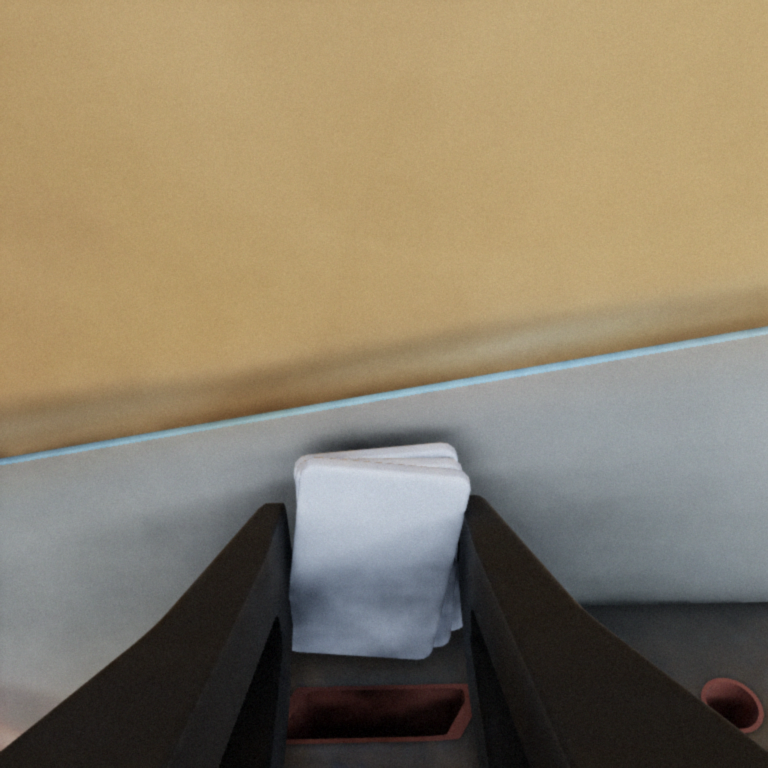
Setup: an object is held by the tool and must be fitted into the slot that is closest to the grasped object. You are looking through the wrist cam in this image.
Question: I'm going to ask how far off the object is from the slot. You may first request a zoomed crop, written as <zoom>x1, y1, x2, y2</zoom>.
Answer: <zoom>210, 338, 640, 768</zoom>
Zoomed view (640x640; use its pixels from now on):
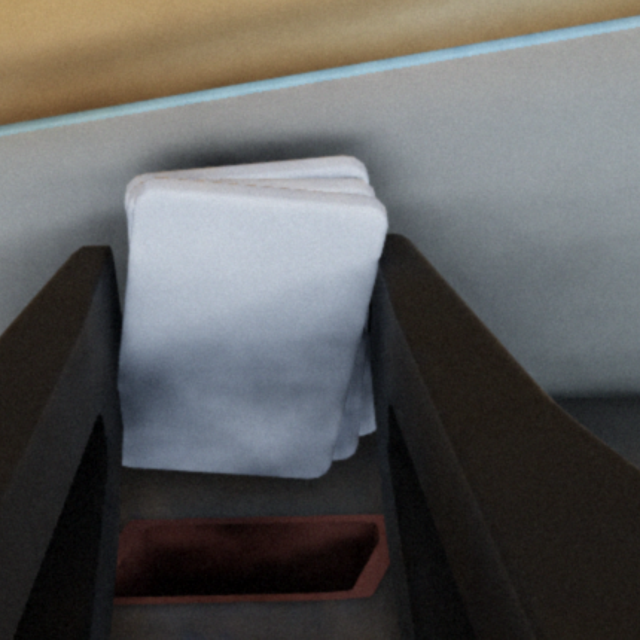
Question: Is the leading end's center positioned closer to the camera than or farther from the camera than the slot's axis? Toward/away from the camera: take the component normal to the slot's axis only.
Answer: farther
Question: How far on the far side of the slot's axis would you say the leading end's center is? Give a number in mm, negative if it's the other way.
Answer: 5.9
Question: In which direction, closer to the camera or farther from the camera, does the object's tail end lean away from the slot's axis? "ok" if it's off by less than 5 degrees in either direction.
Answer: farther
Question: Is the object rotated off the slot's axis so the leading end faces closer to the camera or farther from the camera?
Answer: closer
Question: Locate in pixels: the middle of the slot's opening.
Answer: [246, 558]
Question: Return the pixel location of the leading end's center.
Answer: [249, 458]
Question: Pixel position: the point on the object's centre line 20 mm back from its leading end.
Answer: [251, 307]
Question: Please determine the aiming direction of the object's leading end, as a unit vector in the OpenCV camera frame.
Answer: [-0.01, 0.85, 0.52]
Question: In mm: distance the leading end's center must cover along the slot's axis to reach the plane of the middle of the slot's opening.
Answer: 7.9 mm
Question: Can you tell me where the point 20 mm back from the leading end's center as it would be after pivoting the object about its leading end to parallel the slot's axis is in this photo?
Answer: [250, 325]
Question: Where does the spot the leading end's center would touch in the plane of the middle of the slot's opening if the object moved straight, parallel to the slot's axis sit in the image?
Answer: [249, 504]
